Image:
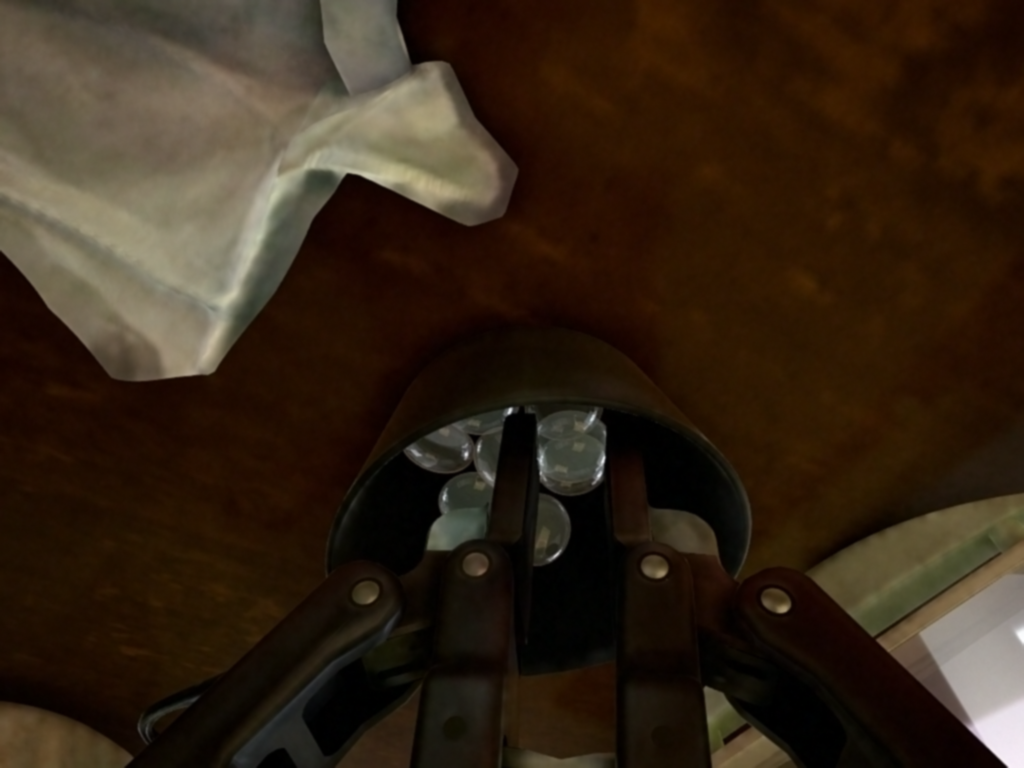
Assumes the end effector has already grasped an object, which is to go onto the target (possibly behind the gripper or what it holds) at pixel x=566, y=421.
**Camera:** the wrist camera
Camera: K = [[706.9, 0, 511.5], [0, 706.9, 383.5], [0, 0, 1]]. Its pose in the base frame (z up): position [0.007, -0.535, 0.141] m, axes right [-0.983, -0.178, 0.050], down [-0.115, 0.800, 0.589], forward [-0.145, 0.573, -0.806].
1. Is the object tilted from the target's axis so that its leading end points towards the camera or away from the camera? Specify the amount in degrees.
Away, 2°
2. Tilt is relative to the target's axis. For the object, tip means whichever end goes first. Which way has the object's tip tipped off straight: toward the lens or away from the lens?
Away from the lens, by 2°.
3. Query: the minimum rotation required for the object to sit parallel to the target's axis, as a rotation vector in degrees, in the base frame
[1, -8, 0]
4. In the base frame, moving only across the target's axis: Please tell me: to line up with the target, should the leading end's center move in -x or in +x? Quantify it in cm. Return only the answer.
+x, 0.1 cm
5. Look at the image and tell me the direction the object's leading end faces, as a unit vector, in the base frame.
[-0.13, -0.02, -0.99]
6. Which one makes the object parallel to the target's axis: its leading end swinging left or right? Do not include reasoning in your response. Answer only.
Left
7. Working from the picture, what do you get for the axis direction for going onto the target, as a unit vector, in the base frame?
[0.00, 0.00, -1.00]
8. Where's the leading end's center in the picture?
[571, 437]
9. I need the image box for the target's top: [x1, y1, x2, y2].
[542, 402, 590, 439]
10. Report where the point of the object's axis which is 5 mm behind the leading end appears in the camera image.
[570, 451]
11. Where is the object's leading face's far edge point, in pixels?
[576, 466]
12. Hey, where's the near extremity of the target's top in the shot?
[563, 402]
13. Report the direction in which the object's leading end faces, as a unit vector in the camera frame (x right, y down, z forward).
[0.09, -0.58, 0.81]
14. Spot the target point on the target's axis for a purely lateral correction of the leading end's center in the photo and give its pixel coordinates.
[569, 436]
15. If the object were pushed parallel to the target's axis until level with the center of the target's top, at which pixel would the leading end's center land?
[568, 422]
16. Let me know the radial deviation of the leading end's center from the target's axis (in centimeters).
0.1 cm
